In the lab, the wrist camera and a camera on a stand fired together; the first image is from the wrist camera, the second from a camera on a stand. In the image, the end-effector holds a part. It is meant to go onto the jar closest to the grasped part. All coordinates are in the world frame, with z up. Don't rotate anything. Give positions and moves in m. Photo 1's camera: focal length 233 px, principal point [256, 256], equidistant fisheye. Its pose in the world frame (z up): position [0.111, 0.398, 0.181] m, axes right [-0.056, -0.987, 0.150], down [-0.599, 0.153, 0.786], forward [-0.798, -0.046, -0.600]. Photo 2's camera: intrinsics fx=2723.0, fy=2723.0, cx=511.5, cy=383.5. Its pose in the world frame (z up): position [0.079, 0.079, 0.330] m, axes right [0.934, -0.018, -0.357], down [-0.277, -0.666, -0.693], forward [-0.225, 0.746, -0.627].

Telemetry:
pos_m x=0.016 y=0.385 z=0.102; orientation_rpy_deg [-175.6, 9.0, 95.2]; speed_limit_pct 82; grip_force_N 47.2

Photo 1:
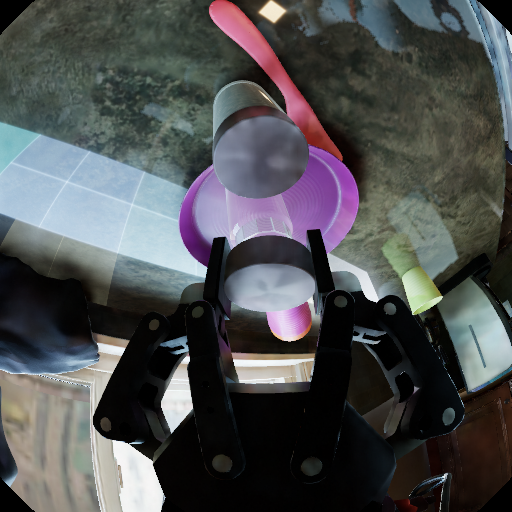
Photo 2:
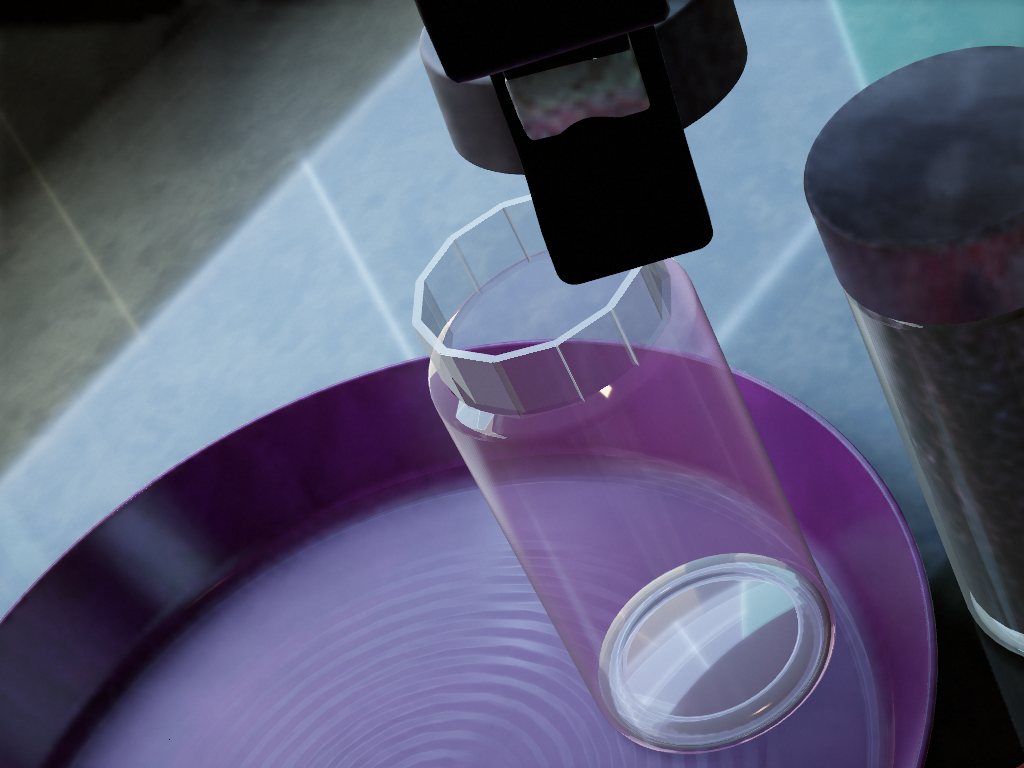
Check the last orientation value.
[-175.6, 9.0, 95.2]

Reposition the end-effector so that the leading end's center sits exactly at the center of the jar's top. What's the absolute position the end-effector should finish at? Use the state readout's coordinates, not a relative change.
x=-0.004 y=0.383 z=0.077
